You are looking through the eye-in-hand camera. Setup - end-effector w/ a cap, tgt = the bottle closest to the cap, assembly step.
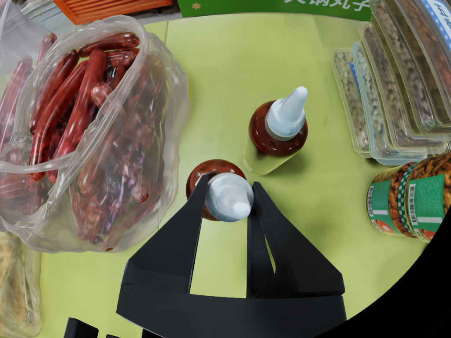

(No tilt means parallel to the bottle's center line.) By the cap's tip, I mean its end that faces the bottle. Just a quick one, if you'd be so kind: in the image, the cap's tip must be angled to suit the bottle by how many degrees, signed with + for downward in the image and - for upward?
+9°

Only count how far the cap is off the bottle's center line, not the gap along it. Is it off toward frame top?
No

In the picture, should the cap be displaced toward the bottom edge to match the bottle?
No

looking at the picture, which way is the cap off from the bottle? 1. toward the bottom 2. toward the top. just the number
1

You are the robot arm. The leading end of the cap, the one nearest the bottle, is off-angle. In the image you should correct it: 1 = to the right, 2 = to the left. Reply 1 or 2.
1

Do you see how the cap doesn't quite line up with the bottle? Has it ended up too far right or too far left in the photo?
It's ended up too far right.

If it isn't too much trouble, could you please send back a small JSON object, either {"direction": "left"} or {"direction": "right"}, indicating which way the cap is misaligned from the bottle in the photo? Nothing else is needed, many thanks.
{"direction": "right"}
